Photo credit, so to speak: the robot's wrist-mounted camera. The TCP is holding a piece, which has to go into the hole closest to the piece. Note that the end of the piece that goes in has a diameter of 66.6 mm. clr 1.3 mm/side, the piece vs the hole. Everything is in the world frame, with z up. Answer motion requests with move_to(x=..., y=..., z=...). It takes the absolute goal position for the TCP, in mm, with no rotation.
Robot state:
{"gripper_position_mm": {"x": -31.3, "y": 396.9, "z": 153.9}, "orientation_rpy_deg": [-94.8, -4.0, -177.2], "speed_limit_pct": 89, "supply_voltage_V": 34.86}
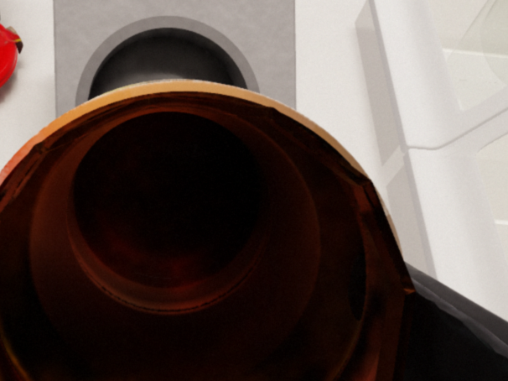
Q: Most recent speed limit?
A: 89%

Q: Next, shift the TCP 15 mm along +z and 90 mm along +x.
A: move_to(x=58.7, y=396.9, z=168.9)
